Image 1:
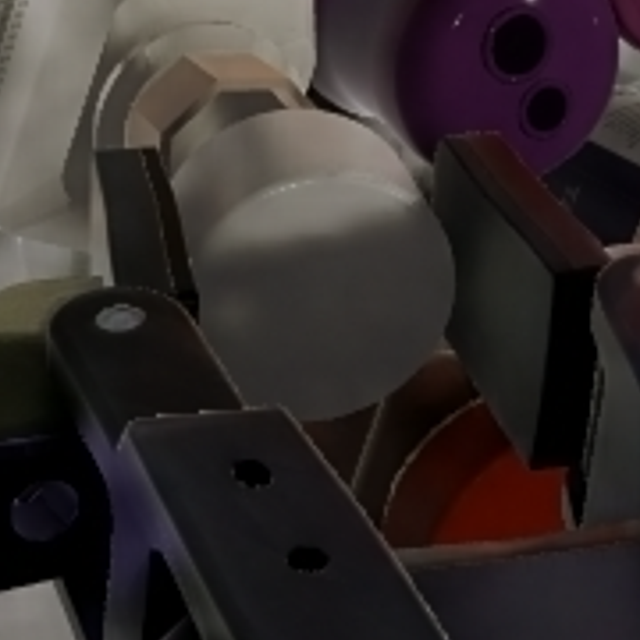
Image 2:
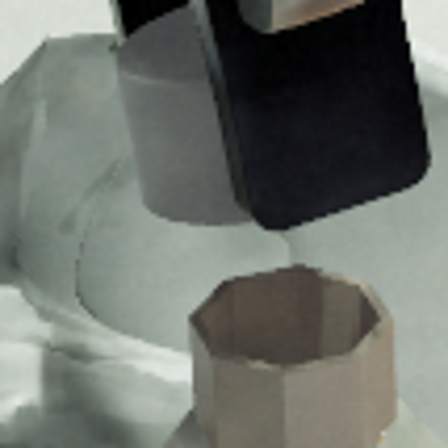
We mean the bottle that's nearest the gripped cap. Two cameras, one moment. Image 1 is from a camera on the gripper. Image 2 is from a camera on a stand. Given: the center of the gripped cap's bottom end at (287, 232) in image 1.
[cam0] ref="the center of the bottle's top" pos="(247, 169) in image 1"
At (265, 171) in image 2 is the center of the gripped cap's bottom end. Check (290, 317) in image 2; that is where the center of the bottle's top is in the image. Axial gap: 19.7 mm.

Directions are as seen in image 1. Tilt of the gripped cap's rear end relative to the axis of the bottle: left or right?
left
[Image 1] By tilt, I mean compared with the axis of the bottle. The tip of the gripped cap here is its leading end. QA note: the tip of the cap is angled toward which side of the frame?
Right
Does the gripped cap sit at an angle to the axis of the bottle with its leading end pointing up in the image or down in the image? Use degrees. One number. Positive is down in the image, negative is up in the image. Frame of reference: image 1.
-5
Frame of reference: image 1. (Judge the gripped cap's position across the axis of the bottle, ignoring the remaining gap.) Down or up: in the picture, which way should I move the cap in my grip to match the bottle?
up
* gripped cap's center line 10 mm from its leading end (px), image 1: (304, 271)
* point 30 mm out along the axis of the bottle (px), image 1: (338, 250)
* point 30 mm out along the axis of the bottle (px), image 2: (277, 99)
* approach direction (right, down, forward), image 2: [0.07, 0.88, 0.47]
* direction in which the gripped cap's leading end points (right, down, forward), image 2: [0.20, 0.92, 0.35]
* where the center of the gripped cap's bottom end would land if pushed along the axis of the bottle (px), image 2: (273, 311)
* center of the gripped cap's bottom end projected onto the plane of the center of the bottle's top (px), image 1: (232, 180)
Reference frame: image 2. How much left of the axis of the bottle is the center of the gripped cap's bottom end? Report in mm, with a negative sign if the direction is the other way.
+1.9
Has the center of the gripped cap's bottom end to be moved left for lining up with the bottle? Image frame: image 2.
no
